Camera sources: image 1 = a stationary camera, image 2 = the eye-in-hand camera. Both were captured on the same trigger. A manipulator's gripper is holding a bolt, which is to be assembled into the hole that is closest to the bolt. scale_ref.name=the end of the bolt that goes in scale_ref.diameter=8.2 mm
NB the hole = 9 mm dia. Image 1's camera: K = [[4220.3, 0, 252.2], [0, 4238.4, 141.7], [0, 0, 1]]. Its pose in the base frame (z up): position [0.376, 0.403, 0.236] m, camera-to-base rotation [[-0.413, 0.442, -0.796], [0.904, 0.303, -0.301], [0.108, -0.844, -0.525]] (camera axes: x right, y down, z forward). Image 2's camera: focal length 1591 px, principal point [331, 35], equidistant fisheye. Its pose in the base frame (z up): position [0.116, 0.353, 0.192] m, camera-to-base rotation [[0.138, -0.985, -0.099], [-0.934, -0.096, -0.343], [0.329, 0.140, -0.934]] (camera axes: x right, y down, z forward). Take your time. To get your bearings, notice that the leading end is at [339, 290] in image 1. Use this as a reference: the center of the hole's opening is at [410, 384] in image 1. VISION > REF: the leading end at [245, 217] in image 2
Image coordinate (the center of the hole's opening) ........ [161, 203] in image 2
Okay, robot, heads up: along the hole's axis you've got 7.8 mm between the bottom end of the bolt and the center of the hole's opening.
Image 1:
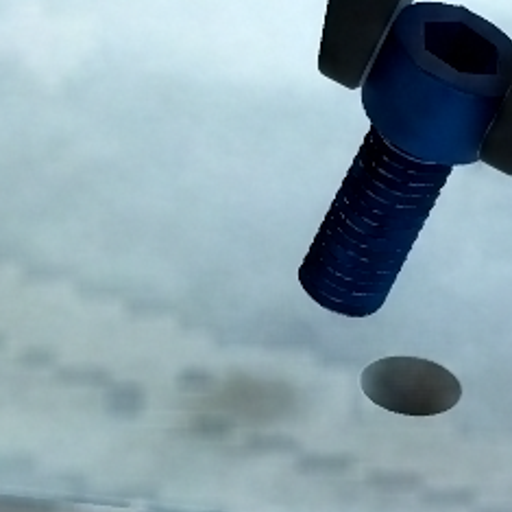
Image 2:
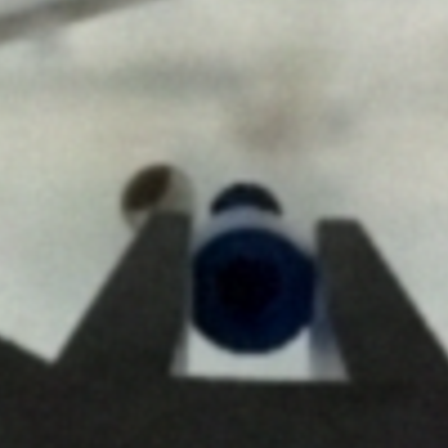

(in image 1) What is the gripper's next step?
Swing the bolt's back end 15° left and 4° away from the camera, pivoting on its leading end. Shift the bolt 8 mm right and 2 mm towards the camera. Then slide it straight in.
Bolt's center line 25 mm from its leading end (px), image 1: [446, 80]
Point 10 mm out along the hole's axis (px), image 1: [424, 292]
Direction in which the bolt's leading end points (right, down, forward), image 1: [-0.36, 0.74, 0.57]
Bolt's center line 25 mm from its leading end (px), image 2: [247, 280]
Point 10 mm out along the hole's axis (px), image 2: [182, 225]
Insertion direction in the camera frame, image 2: [-0.33, -0.14, 0.93]
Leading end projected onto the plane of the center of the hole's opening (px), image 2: [226, 201]
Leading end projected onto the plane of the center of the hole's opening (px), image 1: [329, 361]
